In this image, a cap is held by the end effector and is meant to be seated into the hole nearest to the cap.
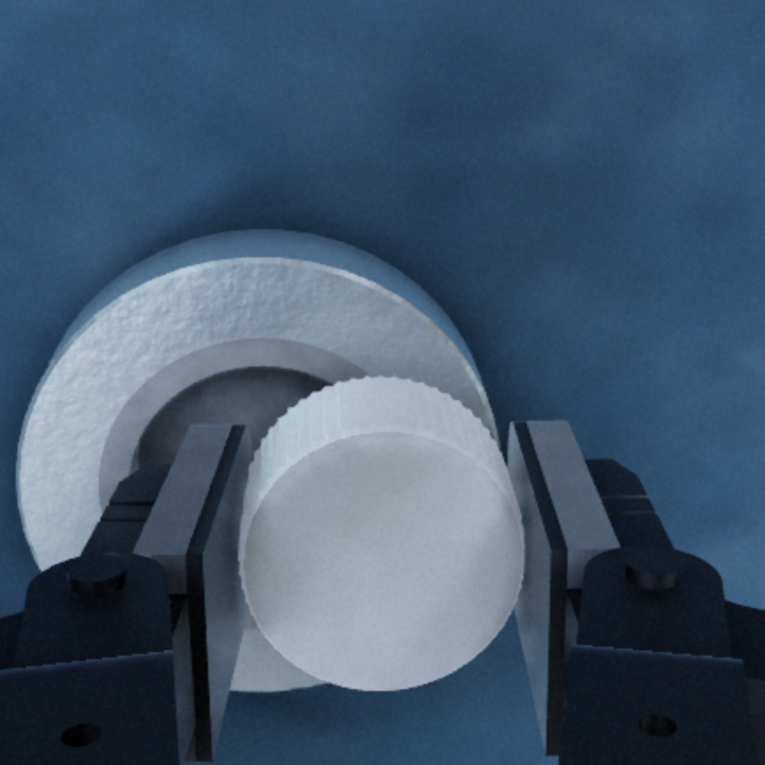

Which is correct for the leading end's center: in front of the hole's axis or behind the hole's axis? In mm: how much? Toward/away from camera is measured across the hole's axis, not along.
7.2 mm in front
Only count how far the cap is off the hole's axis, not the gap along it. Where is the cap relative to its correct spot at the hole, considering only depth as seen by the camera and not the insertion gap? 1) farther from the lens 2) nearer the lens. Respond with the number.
2
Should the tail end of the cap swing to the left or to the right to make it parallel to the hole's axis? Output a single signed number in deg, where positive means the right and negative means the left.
1
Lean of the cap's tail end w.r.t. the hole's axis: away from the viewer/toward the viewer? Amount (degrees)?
6° toward
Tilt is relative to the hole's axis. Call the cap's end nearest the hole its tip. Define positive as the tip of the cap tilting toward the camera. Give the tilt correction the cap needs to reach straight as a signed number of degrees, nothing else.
6
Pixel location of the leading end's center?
[377, 502]
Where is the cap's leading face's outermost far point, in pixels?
[378, 625]
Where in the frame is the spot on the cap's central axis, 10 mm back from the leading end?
[381, 536]
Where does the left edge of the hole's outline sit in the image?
[128, 493]
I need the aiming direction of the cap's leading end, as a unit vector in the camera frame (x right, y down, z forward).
[-0.07, -0.21, 0.97]
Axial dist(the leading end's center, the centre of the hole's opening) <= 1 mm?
no
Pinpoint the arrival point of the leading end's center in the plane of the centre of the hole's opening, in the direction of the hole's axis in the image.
[370, 438]
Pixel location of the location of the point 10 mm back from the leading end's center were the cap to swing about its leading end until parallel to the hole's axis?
[382, 544]
